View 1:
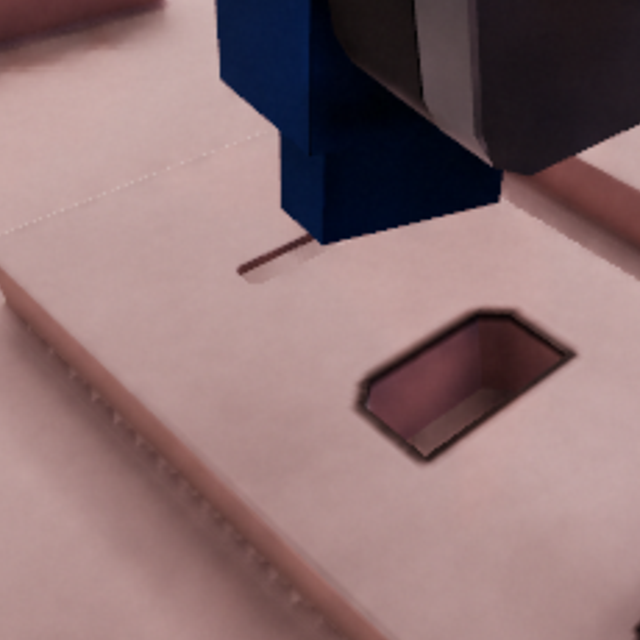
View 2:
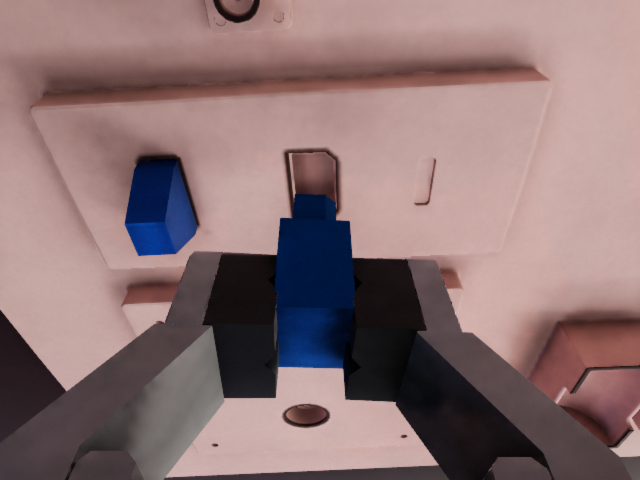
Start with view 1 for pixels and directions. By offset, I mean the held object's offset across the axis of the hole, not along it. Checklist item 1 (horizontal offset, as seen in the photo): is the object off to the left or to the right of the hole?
Left
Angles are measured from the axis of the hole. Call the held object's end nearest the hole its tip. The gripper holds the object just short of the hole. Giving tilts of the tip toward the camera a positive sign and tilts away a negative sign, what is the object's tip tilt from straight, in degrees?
+5°
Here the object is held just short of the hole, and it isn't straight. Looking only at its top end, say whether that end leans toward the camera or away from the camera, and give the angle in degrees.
Away from the camera, 5°
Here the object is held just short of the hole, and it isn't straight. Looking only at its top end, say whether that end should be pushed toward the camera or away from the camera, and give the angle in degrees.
Toward the camera, 5°
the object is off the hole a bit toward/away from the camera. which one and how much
toward, 4.2 mm
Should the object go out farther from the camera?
Yes
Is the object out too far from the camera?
No
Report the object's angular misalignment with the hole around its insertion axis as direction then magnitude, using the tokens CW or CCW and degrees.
CW 5
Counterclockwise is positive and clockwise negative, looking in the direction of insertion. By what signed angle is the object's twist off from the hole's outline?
-5°
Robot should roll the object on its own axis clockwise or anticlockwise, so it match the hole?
anticlockwise
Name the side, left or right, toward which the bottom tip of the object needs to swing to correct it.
right
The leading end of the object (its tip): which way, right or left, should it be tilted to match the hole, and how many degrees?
Right, 9°
